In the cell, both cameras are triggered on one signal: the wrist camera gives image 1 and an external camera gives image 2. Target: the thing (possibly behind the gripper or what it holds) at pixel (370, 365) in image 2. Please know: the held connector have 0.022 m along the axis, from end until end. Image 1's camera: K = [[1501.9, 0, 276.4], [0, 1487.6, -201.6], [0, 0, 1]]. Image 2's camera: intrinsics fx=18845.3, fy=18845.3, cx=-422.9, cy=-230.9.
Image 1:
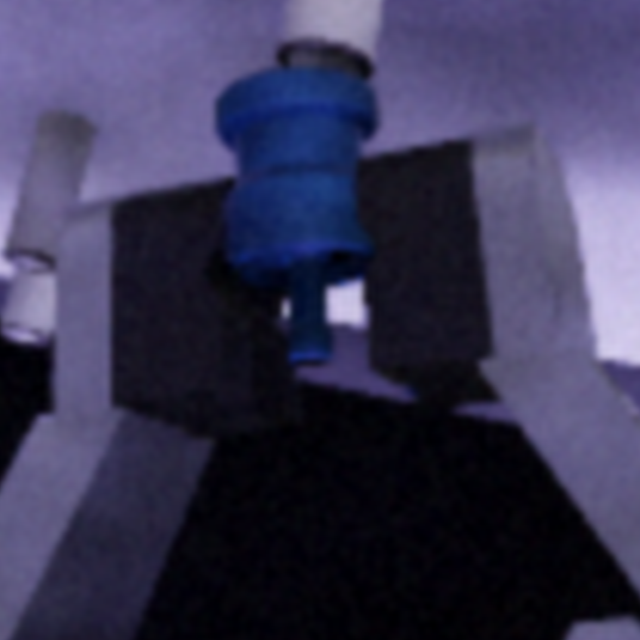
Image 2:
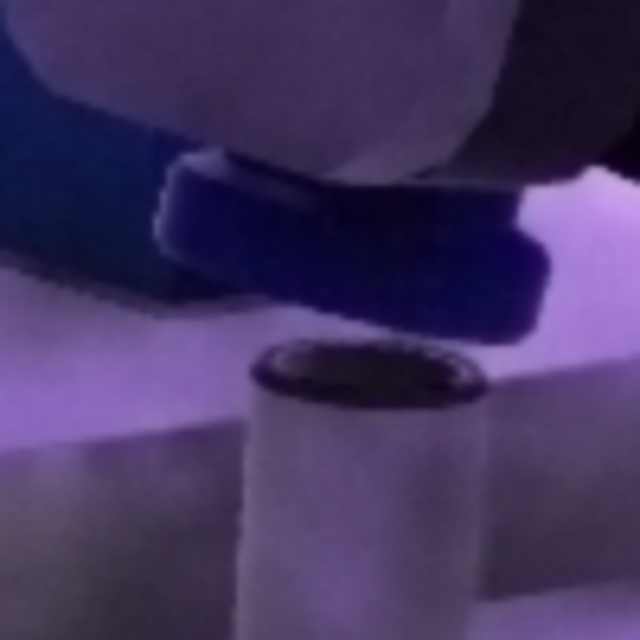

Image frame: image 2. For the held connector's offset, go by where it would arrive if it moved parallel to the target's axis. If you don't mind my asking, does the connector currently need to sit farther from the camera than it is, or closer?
farther
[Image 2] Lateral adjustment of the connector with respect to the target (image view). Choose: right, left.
Right
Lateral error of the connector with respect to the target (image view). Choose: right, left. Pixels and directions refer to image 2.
Left
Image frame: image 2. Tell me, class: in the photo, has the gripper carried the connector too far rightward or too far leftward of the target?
It has carried it too far leftward.
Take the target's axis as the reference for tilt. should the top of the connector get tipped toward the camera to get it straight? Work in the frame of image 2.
yes
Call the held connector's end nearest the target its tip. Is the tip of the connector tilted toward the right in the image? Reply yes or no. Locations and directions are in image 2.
no
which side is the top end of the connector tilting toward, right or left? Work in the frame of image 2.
right
